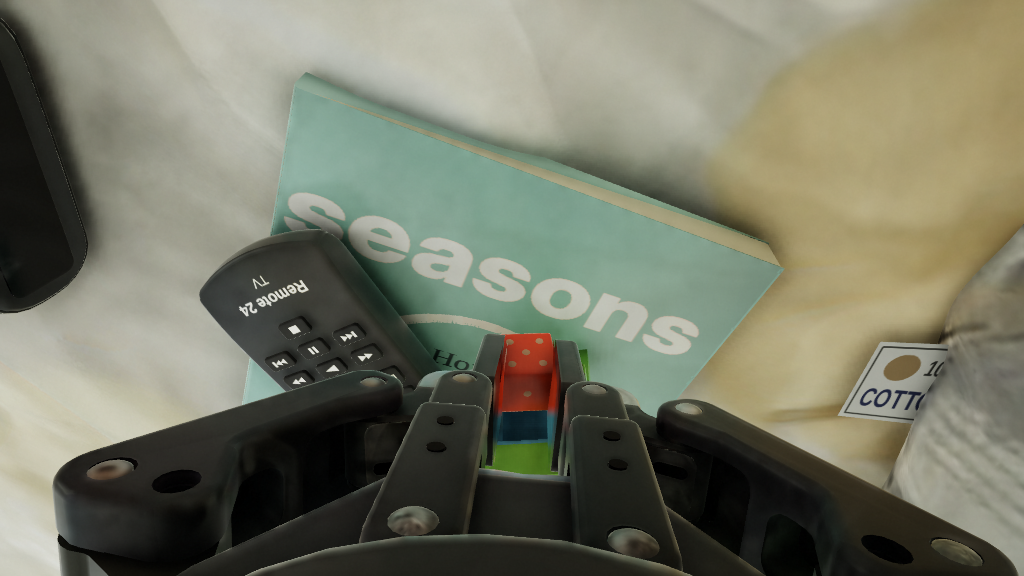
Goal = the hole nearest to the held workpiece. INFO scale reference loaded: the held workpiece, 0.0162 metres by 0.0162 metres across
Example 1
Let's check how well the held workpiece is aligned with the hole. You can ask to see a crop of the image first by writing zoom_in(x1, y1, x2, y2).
zoom_in(430, 300, 600, 470)
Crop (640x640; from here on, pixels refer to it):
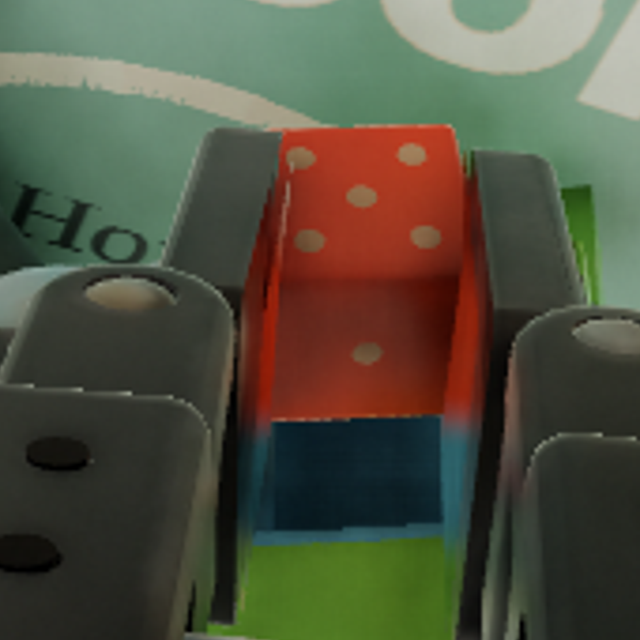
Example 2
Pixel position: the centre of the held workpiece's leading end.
(350, 342)
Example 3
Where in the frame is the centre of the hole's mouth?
(364, 418)
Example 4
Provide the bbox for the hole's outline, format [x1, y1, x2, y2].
[248, 306, 483, 534]
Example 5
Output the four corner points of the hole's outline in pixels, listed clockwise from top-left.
(254, 322), (476, 306), (483, 521), (248, 534)
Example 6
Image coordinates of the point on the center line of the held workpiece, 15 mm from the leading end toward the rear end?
(361, 207)
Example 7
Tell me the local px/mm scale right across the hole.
12.6
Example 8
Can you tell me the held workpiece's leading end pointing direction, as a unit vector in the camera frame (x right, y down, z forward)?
[-0.04, 0.77, 0.63]
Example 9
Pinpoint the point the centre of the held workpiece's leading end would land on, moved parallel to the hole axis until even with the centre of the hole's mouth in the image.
(365, 385)
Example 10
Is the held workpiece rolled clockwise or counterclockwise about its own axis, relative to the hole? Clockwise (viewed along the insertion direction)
Counterclockwise
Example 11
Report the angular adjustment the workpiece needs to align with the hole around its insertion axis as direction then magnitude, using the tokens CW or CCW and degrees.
CW 6.6
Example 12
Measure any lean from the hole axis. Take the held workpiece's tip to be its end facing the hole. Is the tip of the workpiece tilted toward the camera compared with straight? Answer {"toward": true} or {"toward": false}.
{"toward": true}
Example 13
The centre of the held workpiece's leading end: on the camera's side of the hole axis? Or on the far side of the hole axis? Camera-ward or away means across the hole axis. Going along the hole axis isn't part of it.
Far side
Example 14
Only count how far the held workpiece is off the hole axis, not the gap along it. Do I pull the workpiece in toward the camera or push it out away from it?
Pull it in toward the camera, 2.7 mm.
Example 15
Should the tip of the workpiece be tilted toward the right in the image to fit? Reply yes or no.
yes
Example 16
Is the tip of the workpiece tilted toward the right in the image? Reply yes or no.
no
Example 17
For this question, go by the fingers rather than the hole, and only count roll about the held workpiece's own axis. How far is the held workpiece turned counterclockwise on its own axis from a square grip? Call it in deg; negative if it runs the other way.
+9.2
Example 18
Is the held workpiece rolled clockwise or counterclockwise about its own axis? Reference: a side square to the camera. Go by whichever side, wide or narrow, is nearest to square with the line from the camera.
Counterclockwise
